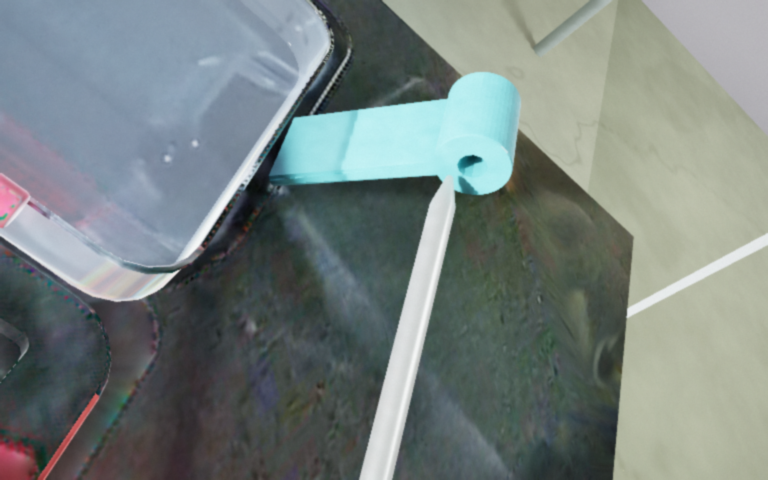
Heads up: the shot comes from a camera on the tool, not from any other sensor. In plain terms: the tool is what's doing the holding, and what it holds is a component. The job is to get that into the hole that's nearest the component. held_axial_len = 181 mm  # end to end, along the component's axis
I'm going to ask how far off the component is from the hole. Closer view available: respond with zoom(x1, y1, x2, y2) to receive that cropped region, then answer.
zoom(370, 100, 550, 280)
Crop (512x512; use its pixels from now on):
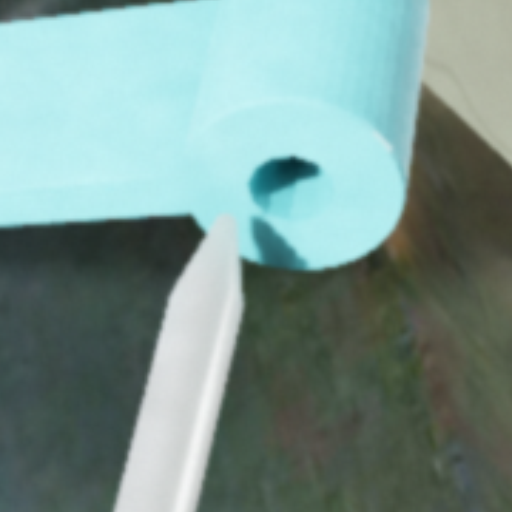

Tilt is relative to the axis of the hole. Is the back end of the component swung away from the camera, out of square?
Yes

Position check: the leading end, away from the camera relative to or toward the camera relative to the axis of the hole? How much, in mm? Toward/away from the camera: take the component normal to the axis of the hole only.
1.5 mm away

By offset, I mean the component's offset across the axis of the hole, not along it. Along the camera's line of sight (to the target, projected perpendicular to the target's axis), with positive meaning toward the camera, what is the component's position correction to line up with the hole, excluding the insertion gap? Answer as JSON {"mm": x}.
{"mm": 1.5}

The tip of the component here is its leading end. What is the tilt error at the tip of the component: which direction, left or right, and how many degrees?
Right, 2°

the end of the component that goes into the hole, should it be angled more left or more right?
left
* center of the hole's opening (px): [291, 189]
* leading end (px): [227, 220]
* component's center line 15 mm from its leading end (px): [186, 376]
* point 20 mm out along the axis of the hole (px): [258, 375]
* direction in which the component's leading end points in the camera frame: [0.24, -0.81, 0.53]
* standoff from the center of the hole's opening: 3.2 mm
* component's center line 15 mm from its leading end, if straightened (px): [198, 359]
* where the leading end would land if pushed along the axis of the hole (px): [232, 192]
